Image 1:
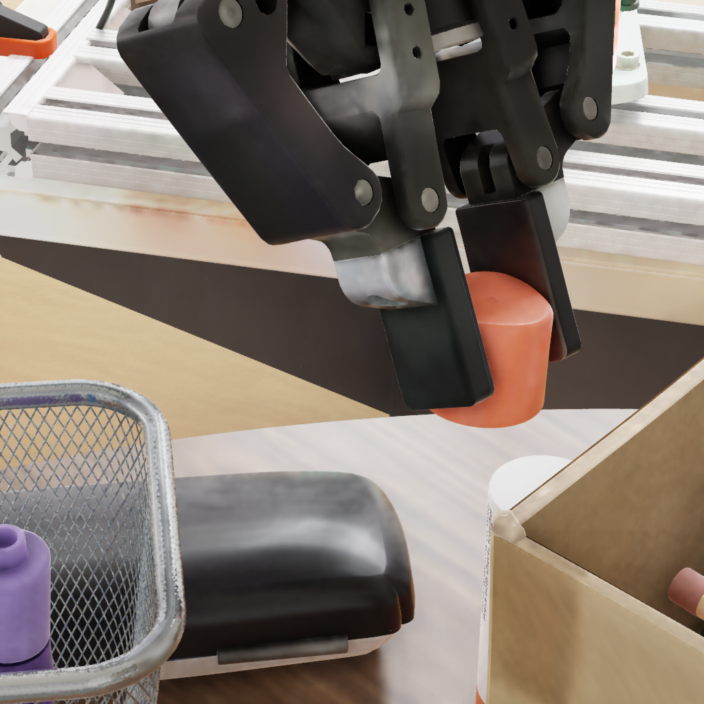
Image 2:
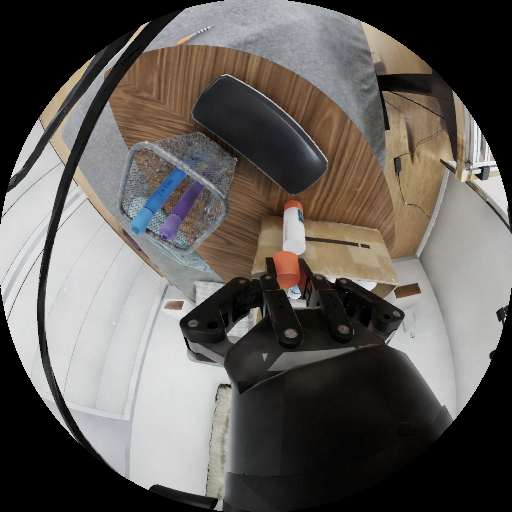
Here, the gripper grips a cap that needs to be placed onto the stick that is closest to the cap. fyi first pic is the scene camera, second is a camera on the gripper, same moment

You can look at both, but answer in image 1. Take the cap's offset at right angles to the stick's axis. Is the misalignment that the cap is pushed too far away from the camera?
No
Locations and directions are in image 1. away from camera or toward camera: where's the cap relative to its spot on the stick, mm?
toward camera, 3 mm
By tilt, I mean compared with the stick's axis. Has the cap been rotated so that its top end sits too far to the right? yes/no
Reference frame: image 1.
yes
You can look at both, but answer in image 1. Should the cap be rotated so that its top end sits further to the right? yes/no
no
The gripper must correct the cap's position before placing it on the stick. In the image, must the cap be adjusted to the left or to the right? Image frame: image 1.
To the right
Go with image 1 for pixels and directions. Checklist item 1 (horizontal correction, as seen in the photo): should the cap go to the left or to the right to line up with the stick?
Right
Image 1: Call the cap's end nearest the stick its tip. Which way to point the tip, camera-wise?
Away from the camera.
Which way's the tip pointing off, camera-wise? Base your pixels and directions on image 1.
Toward the camera.
